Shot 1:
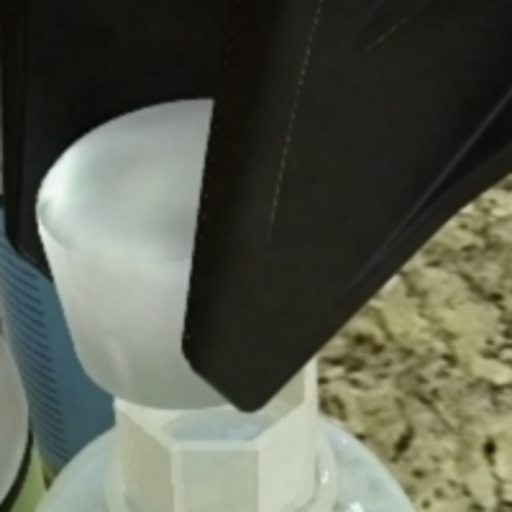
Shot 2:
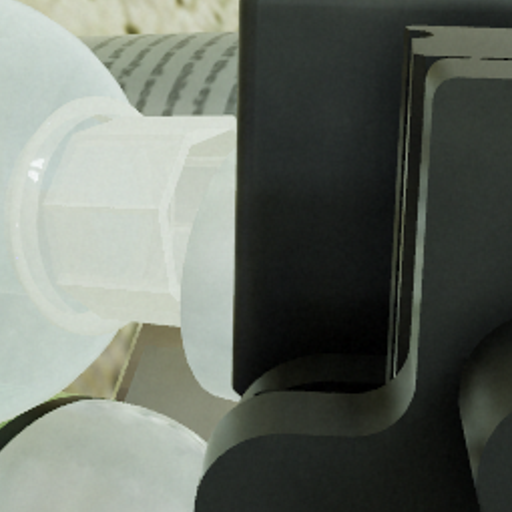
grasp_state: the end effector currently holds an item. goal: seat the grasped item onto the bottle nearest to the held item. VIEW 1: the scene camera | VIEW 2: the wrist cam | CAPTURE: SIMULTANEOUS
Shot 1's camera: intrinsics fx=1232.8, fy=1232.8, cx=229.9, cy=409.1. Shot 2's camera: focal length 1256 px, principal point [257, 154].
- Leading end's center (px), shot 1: [205, 318]
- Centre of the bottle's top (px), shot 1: [216, 374]
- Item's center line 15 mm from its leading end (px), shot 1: [179, 205]
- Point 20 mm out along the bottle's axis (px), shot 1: [211, 233]
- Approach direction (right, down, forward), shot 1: [0.02, 0.66, 0.75]
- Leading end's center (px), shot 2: [251, 263]
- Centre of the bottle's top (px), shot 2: [223, 221]
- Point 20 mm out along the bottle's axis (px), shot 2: [385, 229]
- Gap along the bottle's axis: 4.4 mm
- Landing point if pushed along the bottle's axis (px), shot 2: [217, 260]
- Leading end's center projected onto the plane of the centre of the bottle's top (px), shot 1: [206, 347]

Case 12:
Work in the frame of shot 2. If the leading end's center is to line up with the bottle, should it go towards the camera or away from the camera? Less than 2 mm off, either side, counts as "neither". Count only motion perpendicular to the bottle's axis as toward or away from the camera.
neither

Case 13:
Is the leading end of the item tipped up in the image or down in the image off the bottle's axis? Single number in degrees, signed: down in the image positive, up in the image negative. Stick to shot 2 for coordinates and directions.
-7

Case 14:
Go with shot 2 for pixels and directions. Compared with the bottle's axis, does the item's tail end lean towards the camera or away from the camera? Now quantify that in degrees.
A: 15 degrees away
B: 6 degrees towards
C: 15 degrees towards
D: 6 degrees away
D

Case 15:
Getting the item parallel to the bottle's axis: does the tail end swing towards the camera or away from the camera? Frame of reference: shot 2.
Towards

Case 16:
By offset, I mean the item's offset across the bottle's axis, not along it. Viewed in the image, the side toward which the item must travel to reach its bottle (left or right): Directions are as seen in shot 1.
Right

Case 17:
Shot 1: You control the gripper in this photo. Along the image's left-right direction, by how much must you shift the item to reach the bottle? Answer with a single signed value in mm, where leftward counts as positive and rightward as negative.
-1.0 mm

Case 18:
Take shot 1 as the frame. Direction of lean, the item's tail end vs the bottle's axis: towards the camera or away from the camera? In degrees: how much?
Away, 4 degrees

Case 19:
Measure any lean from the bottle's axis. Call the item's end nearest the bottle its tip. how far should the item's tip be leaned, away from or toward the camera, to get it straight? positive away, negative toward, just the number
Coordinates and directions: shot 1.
+4°
